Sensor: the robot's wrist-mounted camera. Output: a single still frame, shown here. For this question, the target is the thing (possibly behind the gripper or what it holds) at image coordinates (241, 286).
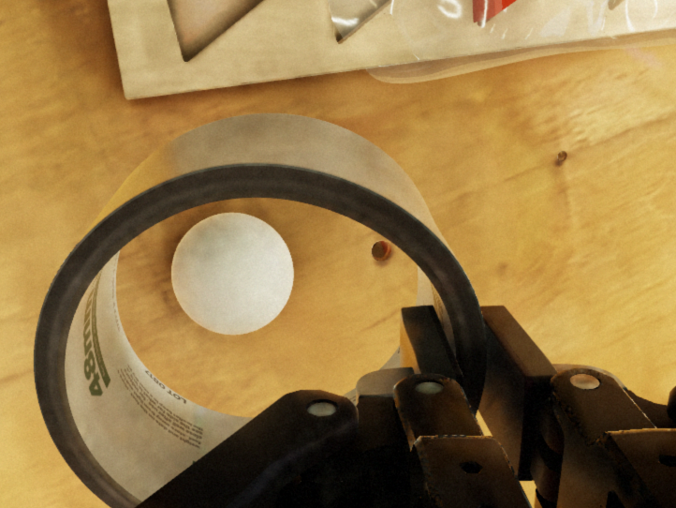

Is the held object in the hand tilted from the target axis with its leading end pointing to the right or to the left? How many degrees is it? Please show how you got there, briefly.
Leading end at (264, 288)
30 mm back along its center line: (259, 341)
If it were straight, that would be at (288, 317)
The difference has a component of 28.1 px to the left
At about 4.43 px/mm, that's 28.1 / 4.43 = 6.3 mm
Its tail end leans asin(6.3 / 30) = 12° that way, so its leading end points to the right
=> right, 12 degrees
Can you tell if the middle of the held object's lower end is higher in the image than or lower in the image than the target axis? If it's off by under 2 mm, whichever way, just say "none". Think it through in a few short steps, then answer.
Leading end at (264, 288), target at (241, 286)
Gap along the axis ≈ 35.3 mm
Pushed straight on, it lands at (244, 264)
Its miss has a component of 21.8 px toward the top of the picture
Scale that way ≈ 3.25 px/mm
Offset = 21.8 / 3.25 = 6.7 mm
=> higher
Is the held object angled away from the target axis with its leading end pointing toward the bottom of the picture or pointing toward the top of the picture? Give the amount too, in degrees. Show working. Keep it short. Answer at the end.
Leading end at (264, 288)
30 mm back along its center line: (259, 341)
If it were straight, that would be at (288, 317)
The difference has a component of 23.7 px toward the bottom of the picture
At about 4.34 px/mm, that's 23.7 / 4.34 = 5.5 mm
Its tail end leans asin(5.5 / 30) = 11° that way, so its leading end points toward the top of the picture
=> up, 11 degrees
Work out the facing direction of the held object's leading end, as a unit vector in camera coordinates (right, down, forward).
[-0.01, -0.44, 0.90]
